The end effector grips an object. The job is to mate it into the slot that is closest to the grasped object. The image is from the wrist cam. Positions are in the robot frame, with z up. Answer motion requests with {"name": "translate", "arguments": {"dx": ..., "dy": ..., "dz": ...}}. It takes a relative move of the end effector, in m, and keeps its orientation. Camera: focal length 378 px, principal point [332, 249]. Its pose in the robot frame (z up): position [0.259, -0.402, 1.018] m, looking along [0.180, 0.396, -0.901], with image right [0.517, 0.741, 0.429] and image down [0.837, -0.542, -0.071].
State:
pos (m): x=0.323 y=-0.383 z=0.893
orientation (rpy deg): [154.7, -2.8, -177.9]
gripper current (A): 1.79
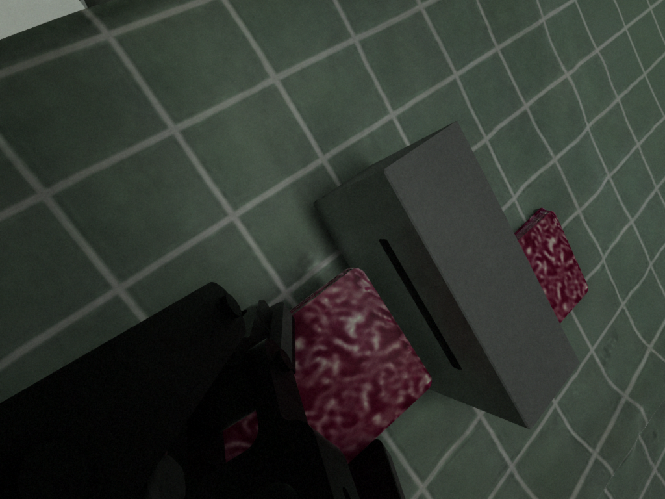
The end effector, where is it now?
x=0.323 y=-0.383 z=0.893

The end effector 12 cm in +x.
{"name": "translate", "arguments": {"dx": 0.120, "dy": 0.000, "dz": 0.000}}
